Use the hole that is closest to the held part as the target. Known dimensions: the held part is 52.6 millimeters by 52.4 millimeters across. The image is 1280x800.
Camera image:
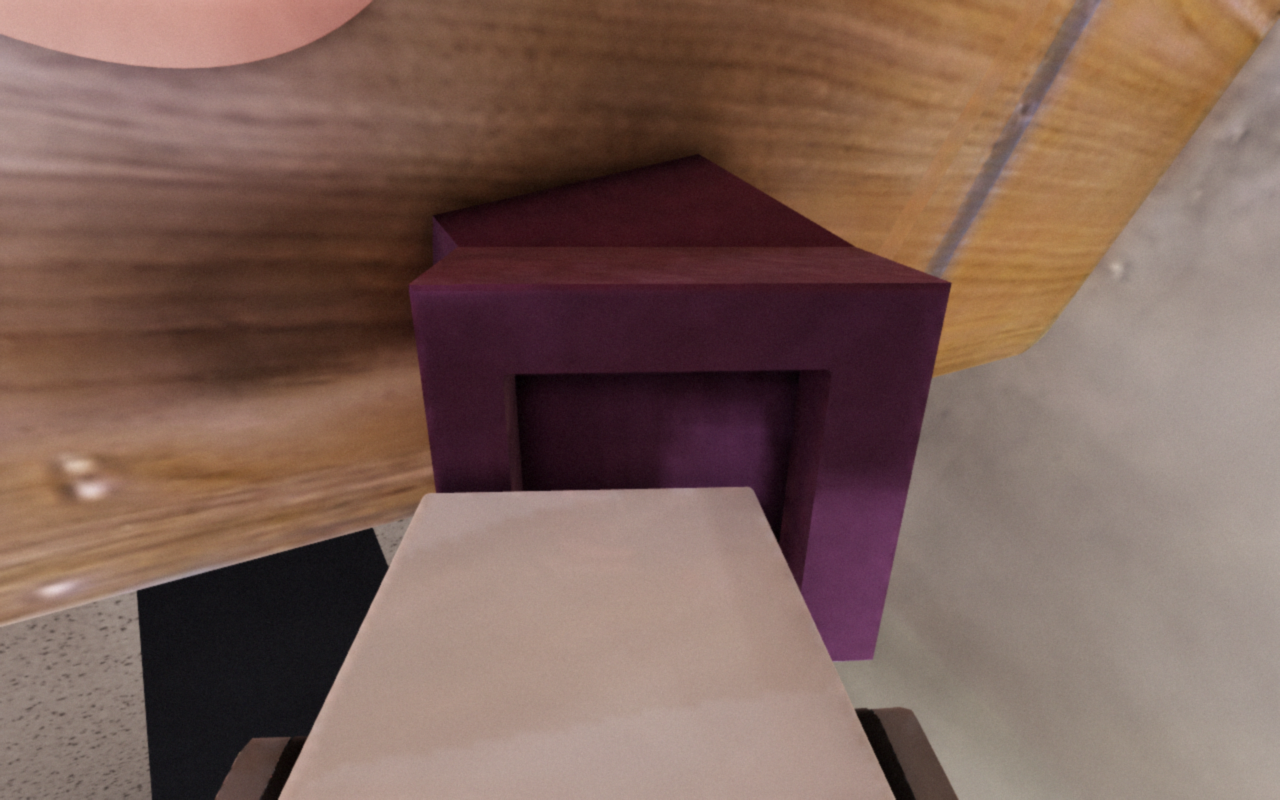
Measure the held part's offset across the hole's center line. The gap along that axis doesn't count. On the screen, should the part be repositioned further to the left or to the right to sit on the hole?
It should be repositioned further to the right.
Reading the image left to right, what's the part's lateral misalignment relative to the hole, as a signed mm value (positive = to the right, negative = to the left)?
-15 mm
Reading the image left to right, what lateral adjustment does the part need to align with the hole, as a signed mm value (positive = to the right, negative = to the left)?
+15 mm
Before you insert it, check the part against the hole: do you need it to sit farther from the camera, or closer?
Closer
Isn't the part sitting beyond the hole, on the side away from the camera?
Yes
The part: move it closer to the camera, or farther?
Closer
